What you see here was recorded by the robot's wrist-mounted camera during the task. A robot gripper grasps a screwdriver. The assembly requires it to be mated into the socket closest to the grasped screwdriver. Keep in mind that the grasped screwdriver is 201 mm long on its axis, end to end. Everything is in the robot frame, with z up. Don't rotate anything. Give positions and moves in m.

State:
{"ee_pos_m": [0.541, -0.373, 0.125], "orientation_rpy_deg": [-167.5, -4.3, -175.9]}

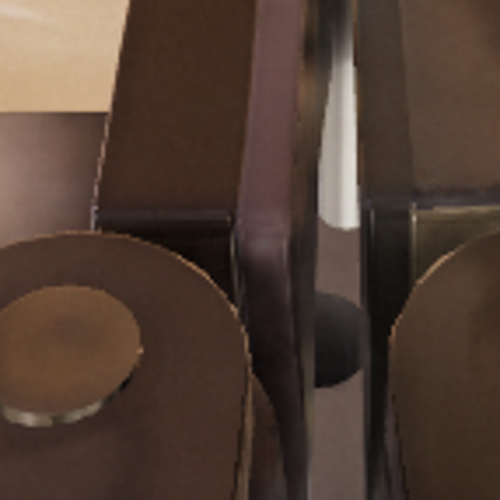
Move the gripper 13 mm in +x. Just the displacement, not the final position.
[0.013, 0.000, 0.000]
